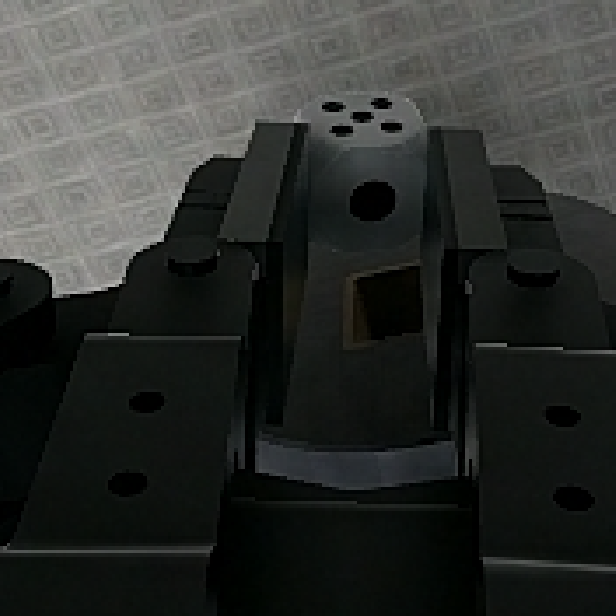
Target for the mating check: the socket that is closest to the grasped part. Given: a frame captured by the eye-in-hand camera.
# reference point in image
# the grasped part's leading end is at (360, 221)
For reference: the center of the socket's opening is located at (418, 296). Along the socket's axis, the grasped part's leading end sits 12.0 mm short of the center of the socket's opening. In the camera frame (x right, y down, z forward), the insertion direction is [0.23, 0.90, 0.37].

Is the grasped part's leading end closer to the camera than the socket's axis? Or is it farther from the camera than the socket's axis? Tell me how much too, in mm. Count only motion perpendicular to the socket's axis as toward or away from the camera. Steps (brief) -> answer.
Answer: Leading end at (360, 221), socket at (418, 296)
Gap along the axis ≈ 12.0 mm
Pushed straight in, it lands at (379, 295)
Its miss has a component of 9.8 px farther from the camera
Scale that way ≈ 3.5 px/mm
Offset = 9.8 / 3.5 = 2.8 mm
Answer: farther, 2.8 mm

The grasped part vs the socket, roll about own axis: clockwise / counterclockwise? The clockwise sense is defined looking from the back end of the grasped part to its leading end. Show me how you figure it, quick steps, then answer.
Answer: Across its leading end, its midline runs from (301, 227) to (417, 216)
Matched to the socket, that would run from (300, 220) to (419, 222)
So it's rolled about 11° counterclockwise
Answer: counterclockwise

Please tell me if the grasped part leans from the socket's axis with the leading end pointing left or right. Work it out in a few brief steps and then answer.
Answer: Leading end at (360, 221)
10 mm back along its center line: (361, 158)
If it were straight, that would be at (343, 156)
The difference has a component of 17.4 px right
At about 7.43 px/mm, that's 17.4 / 7.43 = 2.3 mm
Its back end leans asin(2.3 / 10) = 13° that way, so its leading end points left
Answer: left

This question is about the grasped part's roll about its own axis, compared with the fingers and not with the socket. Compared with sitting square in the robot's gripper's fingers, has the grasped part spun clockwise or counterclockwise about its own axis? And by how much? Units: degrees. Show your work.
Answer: Across its leading end, its midline runs from (301, 227) to (417, 216)
Square in the fingers, that would run from (300, 219) to (419, 223)
So it's rolled about 13° counterclockwise
Answer: counterclockwise, 13°

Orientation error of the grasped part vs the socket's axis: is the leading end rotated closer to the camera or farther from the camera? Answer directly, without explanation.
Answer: farther

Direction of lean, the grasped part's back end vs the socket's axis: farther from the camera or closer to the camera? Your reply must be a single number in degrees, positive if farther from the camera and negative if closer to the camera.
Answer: -8
